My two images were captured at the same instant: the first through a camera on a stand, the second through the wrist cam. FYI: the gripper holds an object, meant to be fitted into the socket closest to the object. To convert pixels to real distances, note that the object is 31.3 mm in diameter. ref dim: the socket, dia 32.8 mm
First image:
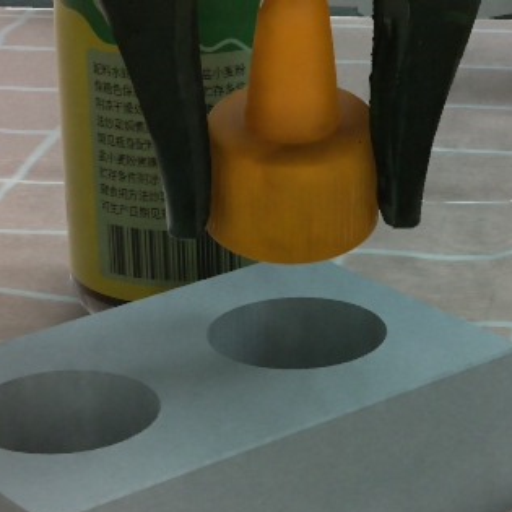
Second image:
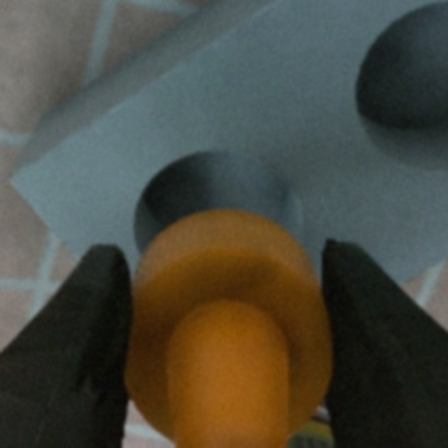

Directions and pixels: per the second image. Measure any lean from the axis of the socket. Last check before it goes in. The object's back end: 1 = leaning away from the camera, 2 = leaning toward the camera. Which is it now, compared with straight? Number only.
2

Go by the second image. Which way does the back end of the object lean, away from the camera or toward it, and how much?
Toward the camera, 13 degrees.

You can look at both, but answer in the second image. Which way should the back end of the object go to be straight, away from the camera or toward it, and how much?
Away from the camera, 13 degrees.
